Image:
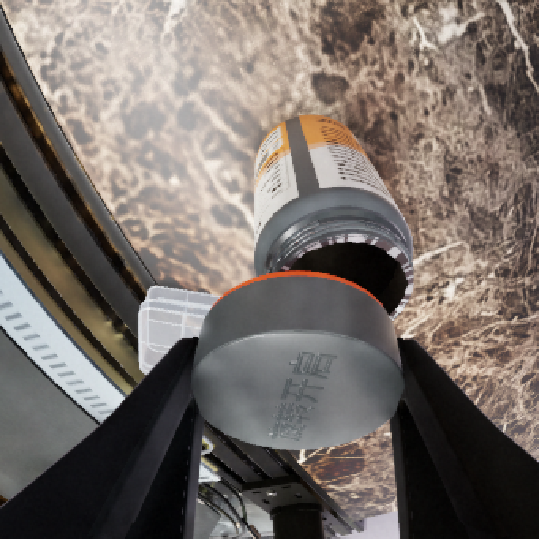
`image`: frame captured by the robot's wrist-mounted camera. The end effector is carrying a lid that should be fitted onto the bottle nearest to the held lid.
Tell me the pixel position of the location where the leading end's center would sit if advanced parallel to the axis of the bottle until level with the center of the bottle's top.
(292, 300)
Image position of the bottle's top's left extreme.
(271, 308)
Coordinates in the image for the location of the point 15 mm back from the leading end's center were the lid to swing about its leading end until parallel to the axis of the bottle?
(302, 389)
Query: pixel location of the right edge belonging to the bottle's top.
(415, 280)
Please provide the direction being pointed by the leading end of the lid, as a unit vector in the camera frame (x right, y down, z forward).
[0.02, -0.52, 0.85]
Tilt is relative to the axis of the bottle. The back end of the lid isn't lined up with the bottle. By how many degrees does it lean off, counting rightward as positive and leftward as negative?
-5°
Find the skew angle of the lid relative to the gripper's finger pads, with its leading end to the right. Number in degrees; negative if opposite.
0
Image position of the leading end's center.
(297, 343)
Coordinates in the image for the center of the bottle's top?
(344, 295)
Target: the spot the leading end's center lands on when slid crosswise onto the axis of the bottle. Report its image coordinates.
(354, 337)
